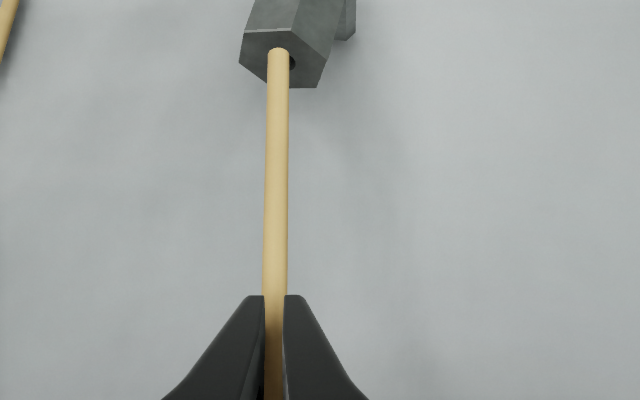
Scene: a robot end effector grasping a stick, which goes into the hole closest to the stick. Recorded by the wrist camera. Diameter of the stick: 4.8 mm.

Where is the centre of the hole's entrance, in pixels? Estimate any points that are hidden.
[281, 61]

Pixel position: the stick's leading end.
[278, 53]

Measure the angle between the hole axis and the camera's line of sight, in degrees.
52

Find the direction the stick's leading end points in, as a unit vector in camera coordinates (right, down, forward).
[-0.02, -0.88, 0.47]

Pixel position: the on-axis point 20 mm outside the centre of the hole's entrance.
[259, 130]

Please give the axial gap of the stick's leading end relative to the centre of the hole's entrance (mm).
5.1

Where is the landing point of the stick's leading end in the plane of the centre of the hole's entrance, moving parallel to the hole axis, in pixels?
[284, 36]

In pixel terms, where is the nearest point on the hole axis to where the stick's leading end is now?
[276, 78]

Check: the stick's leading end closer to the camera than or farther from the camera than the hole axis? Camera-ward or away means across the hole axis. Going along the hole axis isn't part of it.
closer

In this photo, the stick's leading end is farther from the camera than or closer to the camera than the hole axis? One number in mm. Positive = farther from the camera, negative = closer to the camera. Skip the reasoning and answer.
-8.8

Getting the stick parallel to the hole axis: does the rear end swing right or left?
left

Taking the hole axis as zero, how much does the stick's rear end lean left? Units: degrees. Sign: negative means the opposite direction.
-13
